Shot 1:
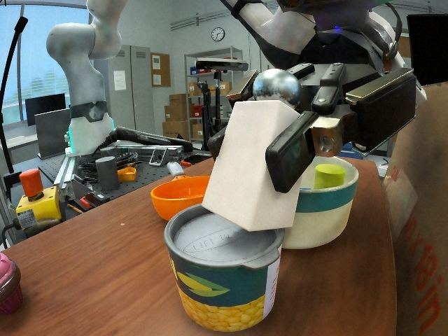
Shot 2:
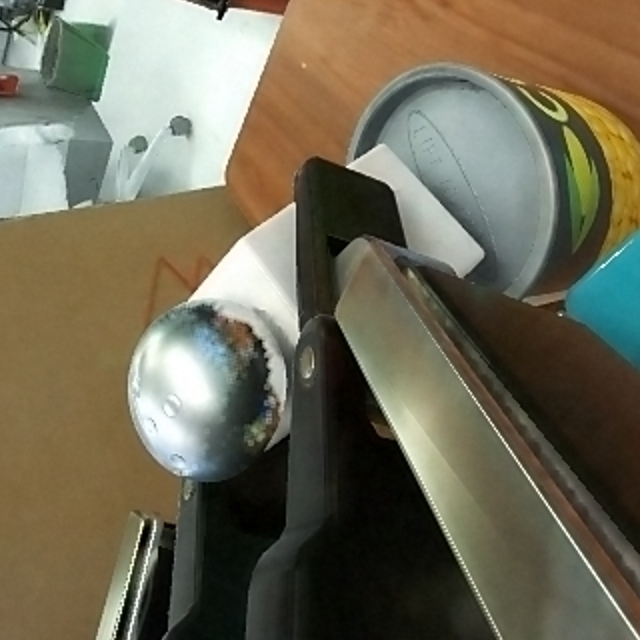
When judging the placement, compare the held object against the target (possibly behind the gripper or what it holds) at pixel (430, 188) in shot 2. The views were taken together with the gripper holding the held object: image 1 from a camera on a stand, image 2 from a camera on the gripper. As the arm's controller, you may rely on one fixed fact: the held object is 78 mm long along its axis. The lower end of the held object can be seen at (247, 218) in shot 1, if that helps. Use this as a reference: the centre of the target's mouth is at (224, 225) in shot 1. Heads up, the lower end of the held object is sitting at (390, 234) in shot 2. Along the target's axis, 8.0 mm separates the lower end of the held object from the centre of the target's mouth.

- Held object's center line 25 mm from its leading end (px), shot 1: (259, 170)
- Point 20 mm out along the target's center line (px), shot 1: (222, 192)
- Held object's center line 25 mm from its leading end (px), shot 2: (340, 275)
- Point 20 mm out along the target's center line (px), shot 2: (375, 188)
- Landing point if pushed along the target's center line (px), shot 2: (411, 233)
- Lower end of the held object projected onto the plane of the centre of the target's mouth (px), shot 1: (247, 231)
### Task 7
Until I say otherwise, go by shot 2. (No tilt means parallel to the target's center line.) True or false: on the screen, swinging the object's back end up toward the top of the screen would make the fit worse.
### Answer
False
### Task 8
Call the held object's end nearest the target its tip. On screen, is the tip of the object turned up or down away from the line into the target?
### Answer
up
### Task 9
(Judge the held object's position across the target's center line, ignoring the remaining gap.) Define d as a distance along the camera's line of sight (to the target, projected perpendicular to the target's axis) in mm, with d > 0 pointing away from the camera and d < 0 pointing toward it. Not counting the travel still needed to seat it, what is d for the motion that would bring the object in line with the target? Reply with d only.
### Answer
-7.4
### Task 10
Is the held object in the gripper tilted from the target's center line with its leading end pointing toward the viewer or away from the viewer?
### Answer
Away
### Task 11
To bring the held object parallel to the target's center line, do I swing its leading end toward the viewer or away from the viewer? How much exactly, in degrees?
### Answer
14 degrees toward
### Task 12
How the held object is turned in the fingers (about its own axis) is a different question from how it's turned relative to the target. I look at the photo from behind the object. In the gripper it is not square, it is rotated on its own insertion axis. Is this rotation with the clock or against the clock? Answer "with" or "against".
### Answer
with
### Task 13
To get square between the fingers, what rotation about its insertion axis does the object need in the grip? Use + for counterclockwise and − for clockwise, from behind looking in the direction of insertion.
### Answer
3°
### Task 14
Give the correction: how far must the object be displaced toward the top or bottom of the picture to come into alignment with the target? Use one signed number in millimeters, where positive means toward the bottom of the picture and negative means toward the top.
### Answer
-11.3 mm
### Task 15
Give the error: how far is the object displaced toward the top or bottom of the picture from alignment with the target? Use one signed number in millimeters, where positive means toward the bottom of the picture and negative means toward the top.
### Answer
+11.3 mm
